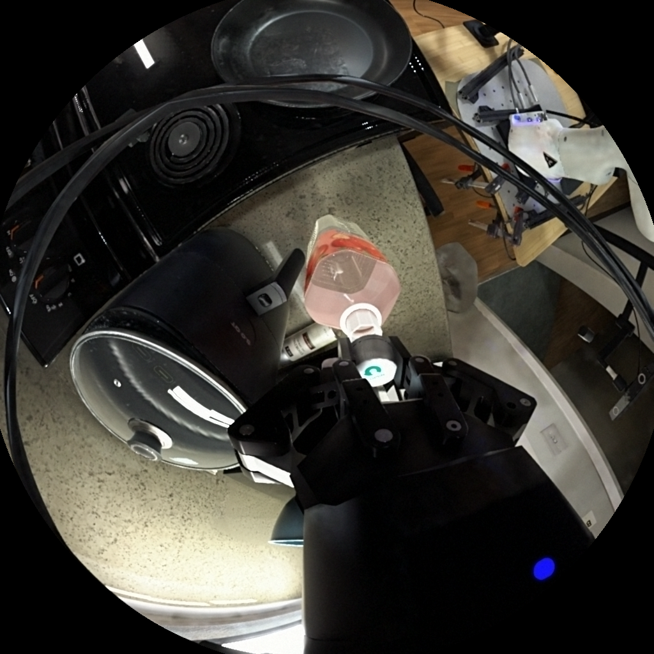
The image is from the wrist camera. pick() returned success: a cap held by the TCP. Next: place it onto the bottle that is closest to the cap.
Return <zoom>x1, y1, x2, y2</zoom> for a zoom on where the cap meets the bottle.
<zoom>310, 290, 410, 390</zoom>
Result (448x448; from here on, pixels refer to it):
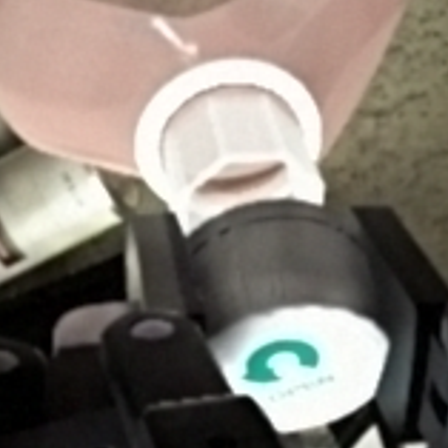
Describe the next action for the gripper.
Swing the cap's rear end 4° right and 4° closer to the camera, pivoting on its leading end. Shift the cap 5 mm closer to the camera. Then slide it straight on.
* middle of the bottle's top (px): [250, 214]
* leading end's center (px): [267, 271]
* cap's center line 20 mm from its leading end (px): [286, 371]
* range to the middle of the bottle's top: 17.0 cm
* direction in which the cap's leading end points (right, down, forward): [-0.01, -0.65, 0.76]
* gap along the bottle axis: 9 mm
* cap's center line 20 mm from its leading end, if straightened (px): [294, 362]
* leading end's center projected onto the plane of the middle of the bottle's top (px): [256, 236]
